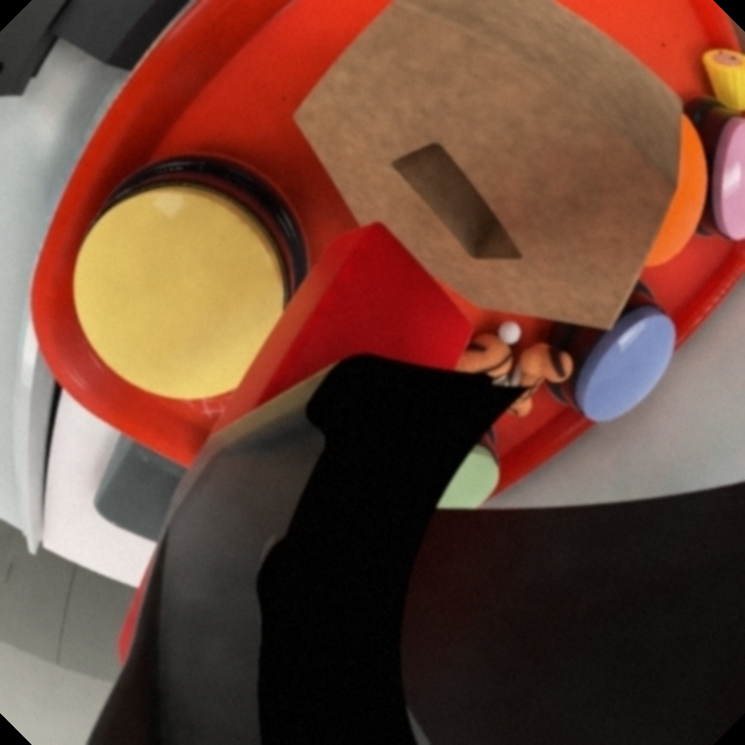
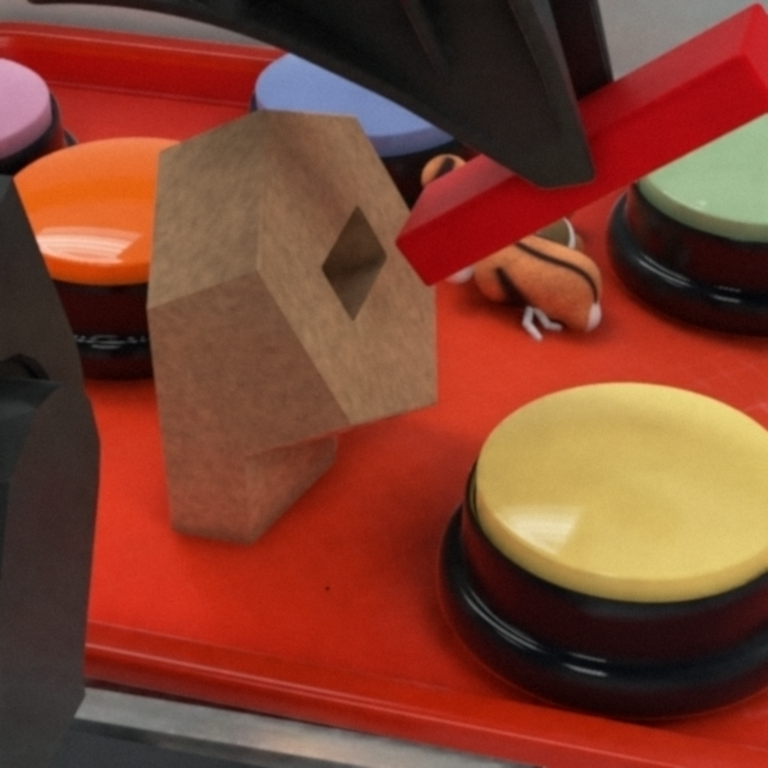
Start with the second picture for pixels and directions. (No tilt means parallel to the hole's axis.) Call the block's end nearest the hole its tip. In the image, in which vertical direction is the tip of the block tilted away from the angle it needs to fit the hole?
Down

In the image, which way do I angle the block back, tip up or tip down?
Tip up

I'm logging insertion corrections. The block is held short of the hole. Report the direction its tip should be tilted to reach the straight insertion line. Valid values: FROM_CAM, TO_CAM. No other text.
TO_CAM

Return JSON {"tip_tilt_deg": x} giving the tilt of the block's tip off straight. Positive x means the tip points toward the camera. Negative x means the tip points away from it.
{"tip_tilt_deg": -3}

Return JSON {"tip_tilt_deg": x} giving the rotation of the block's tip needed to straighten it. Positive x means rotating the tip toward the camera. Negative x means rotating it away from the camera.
{"tip_tilt_deg": 3}
